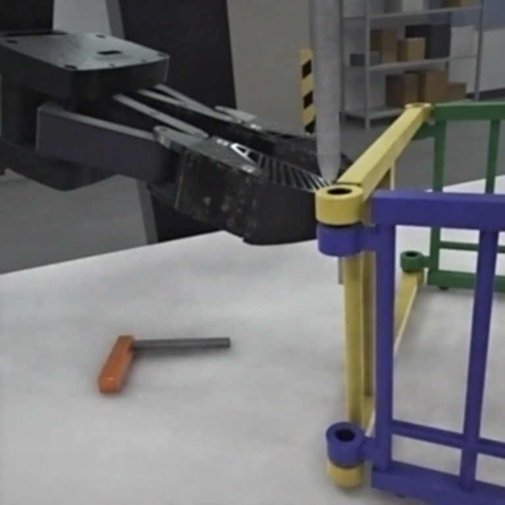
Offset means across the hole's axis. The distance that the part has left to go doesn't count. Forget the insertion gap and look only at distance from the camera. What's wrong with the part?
Too close to the camera.
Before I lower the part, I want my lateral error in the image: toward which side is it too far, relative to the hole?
The left.
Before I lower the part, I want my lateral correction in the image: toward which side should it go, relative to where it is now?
The right.
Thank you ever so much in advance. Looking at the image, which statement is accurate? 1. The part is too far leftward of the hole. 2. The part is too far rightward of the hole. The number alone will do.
1
